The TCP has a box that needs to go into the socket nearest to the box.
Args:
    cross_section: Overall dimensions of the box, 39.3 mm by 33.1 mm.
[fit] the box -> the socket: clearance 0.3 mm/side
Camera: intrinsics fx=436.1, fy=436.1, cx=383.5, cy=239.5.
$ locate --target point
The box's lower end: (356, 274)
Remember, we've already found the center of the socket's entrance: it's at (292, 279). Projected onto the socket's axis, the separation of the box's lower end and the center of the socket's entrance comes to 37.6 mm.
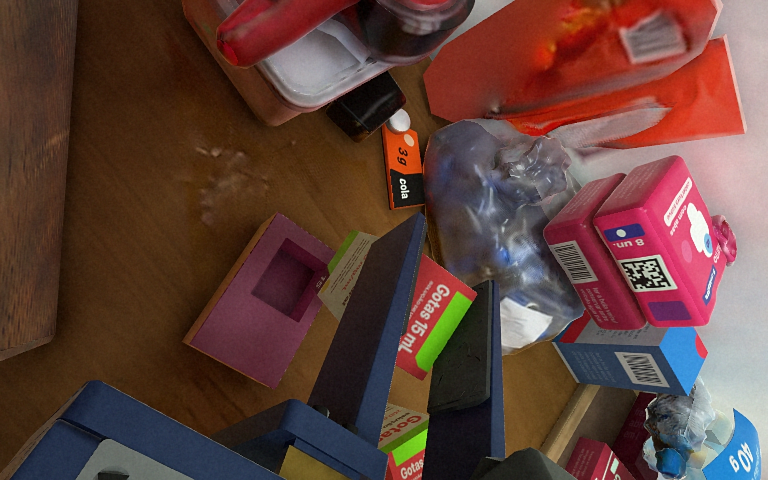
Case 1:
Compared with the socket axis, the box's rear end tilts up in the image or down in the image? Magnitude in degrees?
13° down
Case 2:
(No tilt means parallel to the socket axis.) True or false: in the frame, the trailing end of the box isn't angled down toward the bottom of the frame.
False
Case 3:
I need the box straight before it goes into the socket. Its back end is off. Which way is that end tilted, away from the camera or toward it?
Toward the camera.
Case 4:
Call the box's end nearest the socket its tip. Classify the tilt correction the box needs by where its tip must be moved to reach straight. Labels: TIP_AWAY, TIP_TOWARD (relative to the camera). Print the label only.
TIP_TOWARD
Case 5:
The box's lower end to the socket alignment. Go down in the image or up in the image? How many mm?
6.4 mm up
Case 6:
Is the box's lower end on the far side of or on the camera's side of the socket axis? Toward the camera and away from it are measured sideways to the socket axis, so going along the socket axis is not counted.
Far side
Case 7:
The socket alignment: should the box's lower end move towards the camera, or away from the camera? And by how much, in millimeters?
23.3 mm towards
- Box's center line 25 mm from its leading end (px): (369, 283)
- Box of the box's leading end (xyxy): [311, 228, 398, 319]
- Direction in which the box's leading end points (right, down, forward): [-0.32, -0.10, 0.94]
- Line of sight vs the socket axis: 18°
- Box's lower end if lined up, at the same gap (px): (314, 273)
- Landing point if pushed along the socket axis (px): (329, 280)
